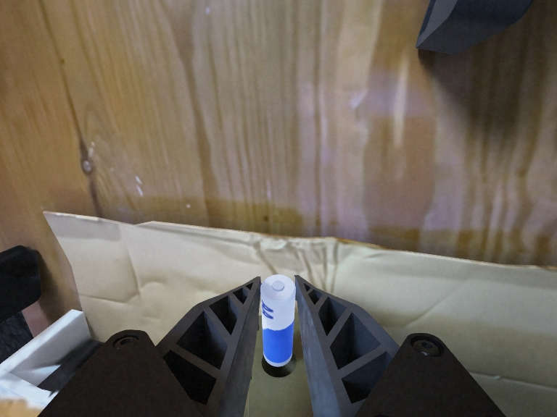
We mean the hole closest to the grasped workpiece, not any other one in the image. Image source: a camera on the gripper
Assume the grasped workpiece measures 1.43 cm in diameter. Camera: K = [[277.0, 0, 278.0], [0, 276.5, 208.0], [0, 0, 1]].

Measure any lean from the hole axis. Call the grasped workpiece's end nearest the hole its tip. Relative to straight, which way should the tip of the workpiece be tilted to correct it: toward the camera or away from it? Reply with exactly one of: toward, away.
toward
